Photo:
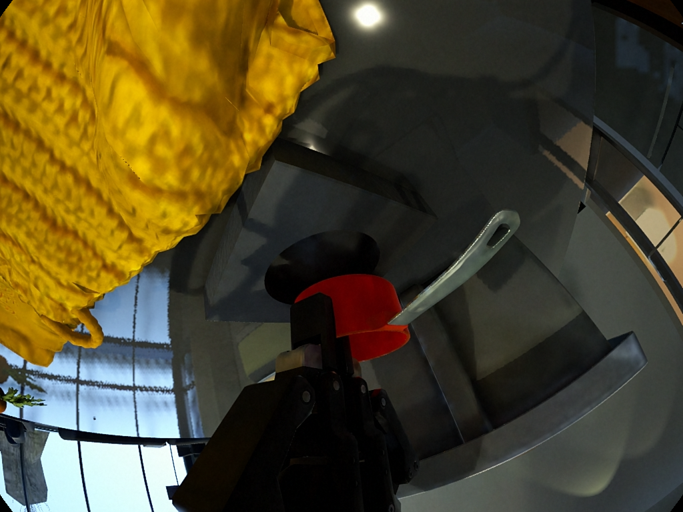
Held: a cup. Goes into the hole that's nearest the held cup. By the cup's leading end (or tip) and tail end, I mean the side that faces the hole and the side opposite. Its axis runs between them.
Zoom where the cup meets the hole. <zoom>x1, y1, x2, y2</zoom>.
<zoom>240, 180, 450, 390</zoom>
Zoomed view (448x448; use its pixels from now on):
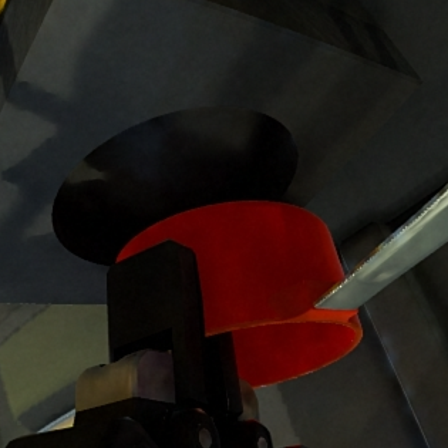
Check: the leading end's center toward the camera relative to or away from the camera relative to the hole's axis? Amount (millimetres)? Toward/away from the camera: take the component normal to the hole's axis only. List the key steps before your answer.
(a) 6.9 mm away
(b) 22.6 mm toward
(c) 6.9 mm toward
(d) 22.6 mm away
Leading end at (221, 252), hole at (179, 198)
Gap along the axis ≈ 7.1 mm
Pushed straight in, it lands at (213, 232)
Its miss has a component of 43.8 px away from the camera
Scale that way ≈ 1.94 px/mm
Offset = 43.8 / 1.94 = 22.6 mm
Final answer: d
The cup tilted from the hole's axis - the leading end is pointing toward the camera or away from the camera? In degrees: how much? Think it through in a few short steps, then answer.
If it were straight, the cup would be seen about 63° from end-on
It's seen about 64° from end-on
Its tail end leans 64 - 63 = 1° away from the camera, so its leading end points toward the camera
Final answer: toward, 1°
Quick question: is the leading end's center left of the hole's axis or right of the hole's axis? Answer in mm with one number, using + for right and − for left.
+5.2
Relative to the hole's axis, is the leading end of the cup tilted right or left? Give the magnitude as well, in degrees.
right, 10°
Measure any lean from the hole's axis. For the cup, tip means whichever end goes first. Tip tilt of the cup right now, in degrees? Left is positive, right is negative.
-10°
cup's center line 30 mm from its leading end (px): (240, 355)
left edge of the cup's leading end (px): (119, 274)
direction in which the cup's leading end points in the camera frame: [-0.16, -0.81, 0.56]
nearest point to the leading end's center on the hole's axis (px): (187, 220)
